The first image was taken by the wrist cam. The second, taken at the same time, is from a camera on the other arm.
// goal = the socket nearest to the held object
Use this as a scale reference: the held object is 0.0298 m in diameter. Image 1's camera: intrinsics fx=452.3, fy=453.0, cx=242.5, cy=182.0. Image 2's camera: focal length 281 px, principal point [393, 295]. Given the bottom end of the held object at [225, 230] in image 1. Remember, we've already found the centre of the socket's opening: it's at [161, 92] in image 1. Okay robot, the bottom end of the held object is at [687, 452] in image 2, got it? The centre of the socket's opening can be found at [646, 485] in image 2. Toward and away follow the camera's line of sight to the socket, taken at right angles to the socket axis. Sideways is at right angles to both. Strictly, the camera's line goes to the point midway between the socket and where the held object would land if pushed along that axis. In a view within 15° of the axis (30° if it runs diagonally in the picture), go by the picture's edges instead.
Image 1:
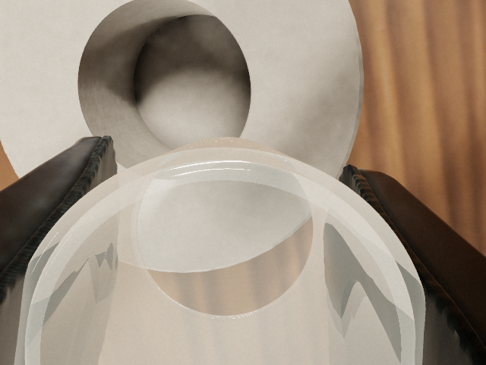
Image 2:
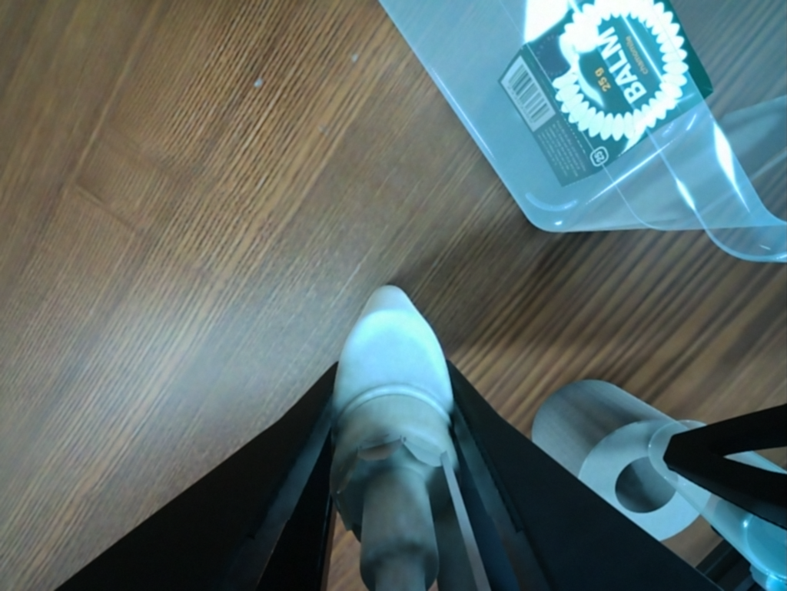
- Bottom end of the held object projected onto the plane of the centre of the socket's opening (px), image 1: [235, 214]
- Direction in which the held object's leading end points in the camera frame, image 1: [-0.03, -0.12, 0.99]
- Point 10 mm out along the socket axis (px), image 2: [667, 503]
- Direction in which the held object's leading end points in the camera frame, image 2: [0.20, -0.08, 0.98]
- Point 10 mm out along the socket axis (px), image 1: [139, 94]
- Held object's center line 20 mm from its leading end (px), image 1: [224, 269]
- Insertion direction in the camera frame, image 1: [0.16, -0.23, 0.96]
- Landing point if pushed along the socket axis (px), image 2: [667, 439]
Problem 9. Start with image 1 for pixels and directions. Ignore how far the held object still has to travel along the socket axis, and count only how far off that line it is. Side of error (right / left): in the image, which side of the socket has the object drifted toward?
Right
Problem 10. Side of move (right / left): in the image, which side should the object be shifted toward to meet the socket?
Left
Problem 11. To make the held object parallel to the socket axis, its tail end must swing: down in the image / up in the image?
Down
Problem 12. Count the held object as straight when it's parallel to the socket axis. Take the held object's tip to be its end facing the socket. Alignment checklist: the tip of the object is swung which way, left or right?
left
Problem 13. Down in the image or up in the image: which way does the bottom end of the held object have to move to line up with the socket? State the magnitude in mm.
21 mm up
